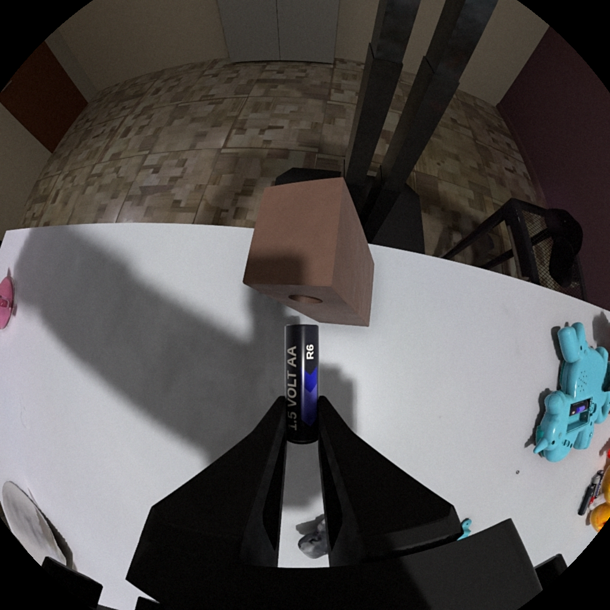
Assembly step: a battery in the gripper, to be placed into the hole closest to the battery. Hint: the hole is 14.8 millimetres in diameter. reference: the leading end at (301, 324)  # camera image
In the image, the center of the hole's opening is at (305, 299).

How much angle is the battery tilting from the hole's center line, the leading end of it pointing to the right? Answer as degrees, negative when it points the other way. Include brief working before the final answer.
Leading end at (301, 324)
50 mm back along its center line: (302, 440)
If it were straight, that would be at (284, 440)
The difference has a component of 17.5 px to the right
At about 2.37 px/mm, that's 17.5 / 2.37 = 7.4 mm
Its rear end leans asin(7.4 / 50) = 9° that way, so its leading end points to the left
Answer: -9
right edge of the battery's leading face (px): (318, 324)
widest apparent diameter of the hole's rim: 35 px
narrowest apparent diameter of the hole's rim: 7 px
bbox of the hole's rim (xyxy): [288, 294, 322, 303]
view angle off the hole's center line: 78 degrees
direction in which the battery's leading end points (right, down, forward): [0.00, -0.99, 0.14]
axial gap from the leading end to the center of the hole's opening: 10.8 mm
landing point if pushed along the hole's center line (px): (305, 299)
